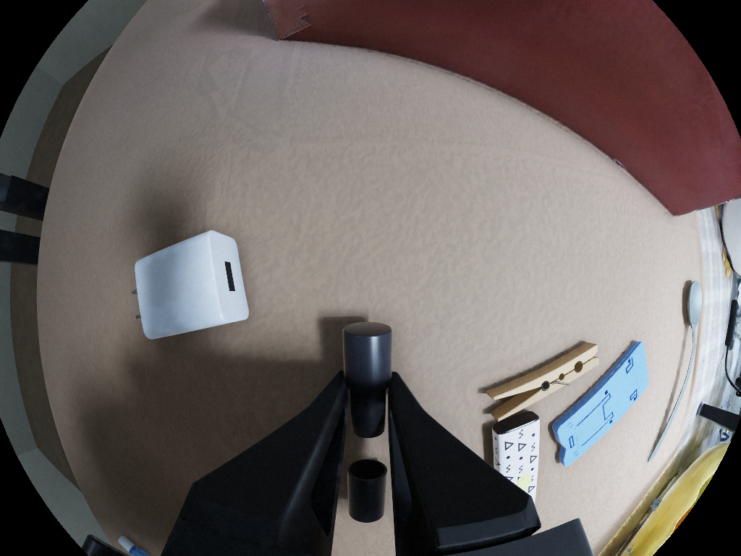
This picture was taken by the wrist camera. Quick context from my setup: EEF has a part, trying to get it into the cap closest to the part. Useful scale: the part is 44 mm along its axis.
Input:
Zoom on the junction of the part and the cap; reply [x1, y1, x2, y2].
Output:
[260, 280, 470, 490]
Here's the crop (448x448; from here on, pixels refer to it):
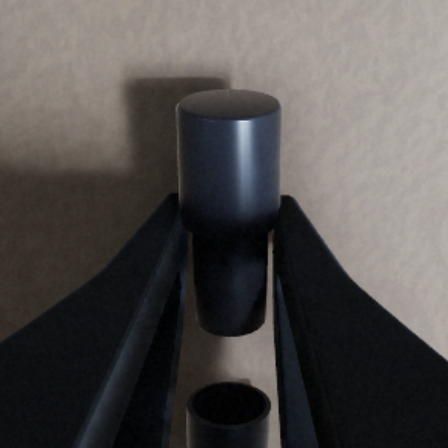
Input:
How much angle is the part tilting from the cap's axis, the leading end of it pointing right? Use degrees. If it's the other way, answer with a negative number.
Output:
1
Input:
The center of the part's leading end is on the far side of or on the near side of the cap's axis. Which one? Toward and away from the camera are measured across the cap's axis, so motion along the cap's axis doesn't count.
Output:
near side
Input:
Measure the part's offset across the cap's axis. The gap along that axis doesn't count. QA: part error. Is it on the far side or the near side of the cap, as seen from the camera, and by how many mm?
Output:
Near side, 1.9 mm
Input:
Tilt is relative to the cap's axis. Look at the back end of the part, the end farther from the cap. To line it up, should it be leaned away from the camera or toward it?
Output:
Away
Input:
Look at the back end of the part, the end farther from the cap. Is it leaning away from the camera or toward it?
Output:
Toward it
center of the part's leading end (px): (230, 315)
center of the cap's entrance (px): (228, 403)
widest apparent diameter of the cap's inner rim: 75 px
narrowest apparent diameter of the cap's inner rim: 42 px
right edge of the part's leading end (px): (266, 315)
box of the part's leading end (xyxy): [195, 295, 266, 337]
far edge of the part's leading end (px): (231, 295)
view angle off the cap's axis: 53°
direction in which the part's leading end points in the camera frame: [0.00, 0.99, 0.10]
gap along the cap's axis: 0.0235 m
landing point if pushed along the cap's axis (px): (228, 408)
